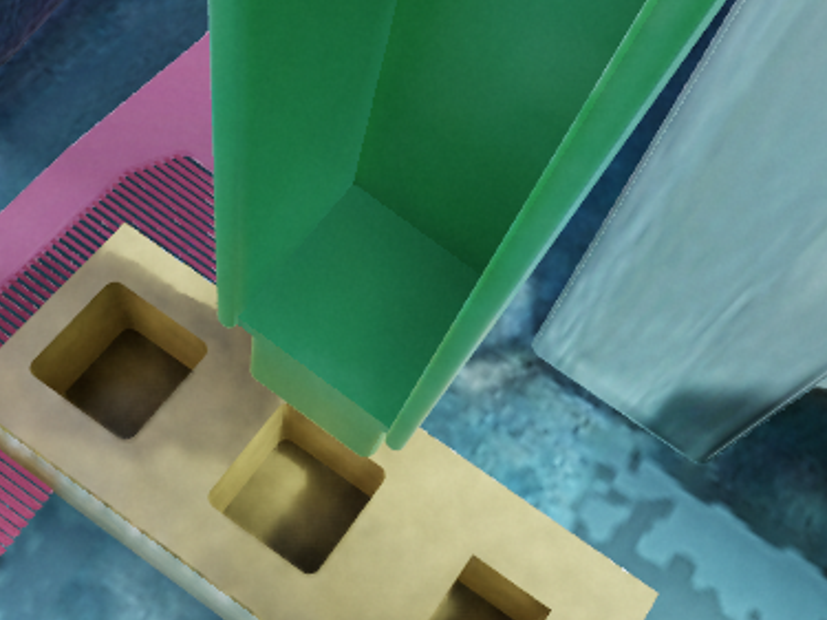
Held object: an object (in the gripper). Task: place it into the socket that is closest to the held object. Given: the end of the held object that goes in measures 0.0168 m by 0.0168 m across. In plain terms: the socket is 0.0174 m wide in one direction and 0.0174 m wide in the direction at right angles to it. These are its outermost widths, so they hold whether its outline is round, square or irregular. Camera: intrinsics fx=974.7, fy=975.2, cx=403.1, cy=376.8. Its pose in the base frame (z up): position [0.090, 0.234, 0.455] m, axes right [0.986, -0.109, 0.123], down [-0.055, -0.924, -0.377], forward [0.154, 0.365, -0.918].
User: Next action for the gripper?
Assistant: Tilt the object's back end 3.0° left and 3.8° to the far side, pivoting on its leading end. Move the object 4.2 mm left and 8.3 mm to the near side. Then push it straight in.
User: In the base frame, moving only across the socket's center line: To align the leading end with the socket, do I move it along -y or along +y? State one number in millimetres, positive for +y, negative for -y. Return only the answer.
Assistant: -7.3
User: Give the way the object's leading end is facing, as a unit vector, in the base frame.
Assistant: [-0.04, 0.08, -1.00]
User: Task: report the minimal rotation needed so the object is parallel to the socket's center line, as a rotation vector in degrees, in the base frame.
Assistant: [-4, -2, 0]
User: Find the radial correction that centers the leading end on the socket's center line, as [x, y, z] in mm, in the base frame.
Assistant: [-5.8, -7.3, 0.0]
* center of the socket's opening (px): (298, 486)
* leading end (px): (350, 363)
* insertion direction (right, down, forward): [-0.12, 0.38, 0.92]
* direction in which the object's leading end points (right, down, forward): [-0.17, 0.31, 0.94]
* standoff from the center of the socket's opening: 23.1 mm
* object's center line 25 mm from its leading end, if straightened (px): (370, 254)
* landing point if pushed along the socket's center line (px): (337, 430)
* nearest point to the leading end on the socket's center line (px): (303, 427)
